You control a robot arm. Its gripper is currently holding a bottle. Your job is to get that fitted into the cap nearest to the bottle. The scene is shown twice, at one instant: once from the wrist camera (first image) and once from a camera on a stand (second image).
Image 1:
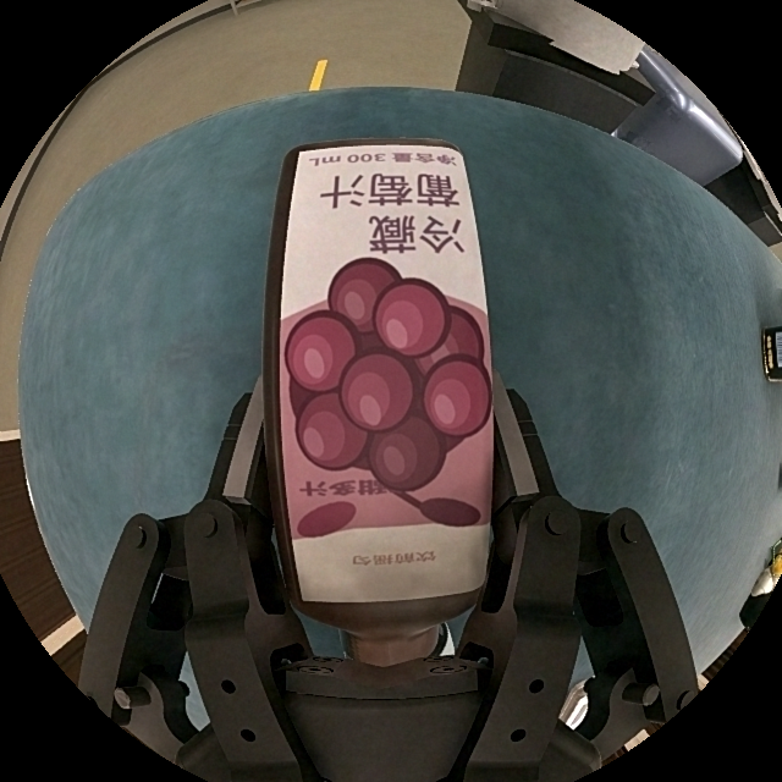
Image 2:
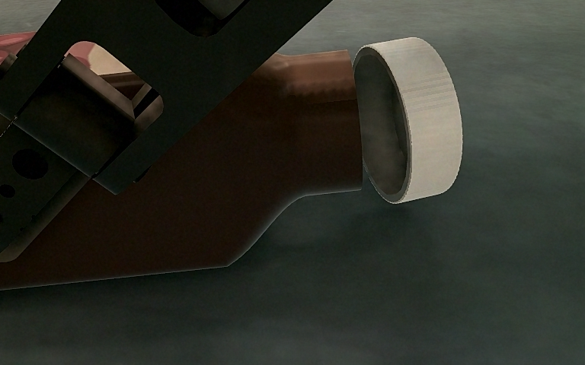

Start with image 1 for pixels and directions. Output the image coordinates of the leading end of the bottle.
(389, 635)
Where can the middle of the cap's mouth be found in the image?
(395, 639)
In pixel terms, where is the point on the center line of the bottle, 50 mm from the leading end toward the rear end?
(382, 516)
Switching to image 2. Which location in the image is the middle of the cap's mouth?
(377, 125)
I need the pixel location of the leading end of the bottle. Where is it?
(353, 120)
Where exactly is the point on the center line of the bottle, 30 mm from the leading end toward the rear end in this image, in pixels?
(232, 133)
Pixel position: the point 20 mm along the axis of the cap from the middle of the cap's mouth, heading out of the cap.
(301, 140)
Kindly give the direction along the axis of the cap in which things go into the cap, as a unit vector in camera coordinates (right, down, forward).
[0.96, -0.20, 0.20]
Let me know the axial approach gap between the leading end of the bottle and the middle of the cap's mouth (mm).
6.6 mm
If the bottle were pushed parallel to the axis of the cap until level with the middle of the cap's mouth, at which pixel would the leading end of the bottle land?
(378, 115)
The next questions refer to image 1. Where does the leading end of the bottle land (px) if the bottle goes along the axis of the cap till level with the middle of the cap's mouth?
(394, 645)
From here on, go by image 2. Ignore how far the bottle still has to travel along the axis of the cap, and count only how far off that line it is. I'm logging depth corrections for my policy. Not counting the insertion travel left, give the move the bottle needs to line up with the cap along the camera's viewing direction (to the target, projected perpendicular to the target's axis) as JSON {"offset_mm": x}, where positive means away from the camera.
{"offset_mm": 1.8}
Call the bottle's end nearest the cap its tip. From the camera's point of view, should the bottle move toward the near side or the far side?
Toward the far side.
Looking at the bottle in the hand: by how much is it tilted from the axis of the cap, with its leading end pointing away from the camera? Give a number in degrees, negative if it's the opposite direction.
-12.8
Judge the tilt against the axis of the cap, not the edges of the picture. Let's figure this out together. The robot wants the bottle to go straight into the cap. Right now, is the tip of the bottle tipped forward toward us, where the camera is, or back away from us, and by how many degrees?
Forward toward us, 12.8 degrees.
